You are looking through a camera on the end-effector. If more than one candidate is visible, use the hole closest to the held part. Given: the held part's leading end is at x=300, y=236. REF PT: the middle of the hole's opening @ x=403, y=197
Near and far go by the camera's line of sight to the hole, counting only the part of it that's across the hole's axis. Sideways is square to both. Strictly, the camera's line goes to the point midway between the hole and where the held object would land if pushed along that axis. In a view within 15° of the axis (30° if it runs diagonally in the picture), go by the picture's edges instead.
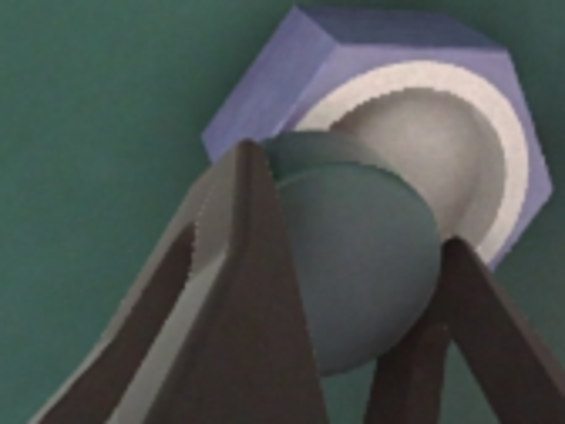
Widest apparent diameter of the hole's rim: 231 px
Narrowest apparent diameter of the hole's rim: 189 px
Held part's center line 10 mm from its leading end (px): x=316, y=264
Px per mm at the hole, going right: 5.9
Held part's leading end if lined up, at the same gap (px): x=405, y=200
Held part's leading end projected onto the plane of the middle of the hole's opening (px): x=298, y=233
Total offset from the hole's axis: 19.0 mm
